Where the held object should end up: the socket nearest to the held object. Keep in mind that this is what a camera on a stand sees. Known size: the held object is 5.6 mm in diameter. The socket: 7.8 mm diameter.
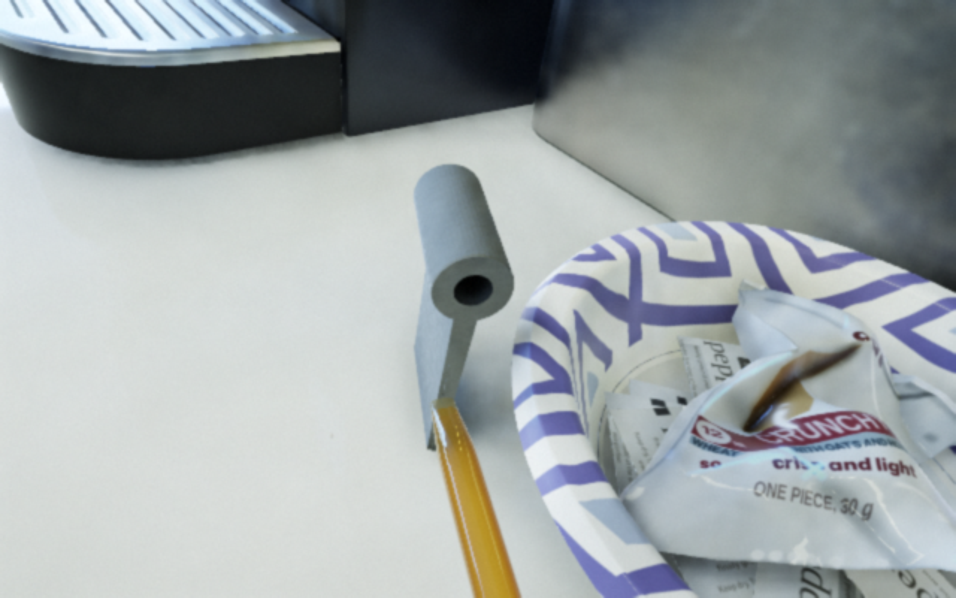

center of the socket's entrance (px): [473, 290]
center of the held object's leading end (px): [441, 401]
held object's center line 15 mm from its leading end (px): [466, 486]
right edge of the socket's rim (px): [492, 286]
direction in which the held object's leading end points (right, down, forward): [-0.26, -0.65, 0.72]
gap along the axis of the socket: 27.4 mm
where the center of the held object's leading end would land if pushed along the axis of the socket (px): [423, 289]
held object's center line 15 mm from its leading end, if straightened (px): [456, 488]
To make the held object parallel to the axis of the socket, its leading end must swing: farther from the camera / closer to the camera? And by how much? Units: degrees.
1° farther
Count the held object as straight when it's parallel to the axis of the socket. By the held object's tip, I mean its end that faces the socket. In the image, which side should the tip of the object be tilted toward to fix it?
Right
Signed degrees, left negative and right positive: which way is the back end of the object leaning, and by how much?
+5°
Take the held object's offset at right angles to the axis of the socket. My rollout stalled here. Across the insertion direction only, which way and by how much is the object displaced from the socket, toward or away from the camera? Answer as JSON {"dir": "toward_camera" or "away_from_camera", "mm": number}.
{"dir": "toward_camera", "mm": 3.0}
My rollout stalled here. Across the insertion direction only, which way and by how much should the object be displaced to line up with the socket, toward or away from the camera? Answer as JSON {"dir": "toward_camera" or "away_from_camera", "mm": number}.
{"dir": "away_from_camera", "mm": 3.0}
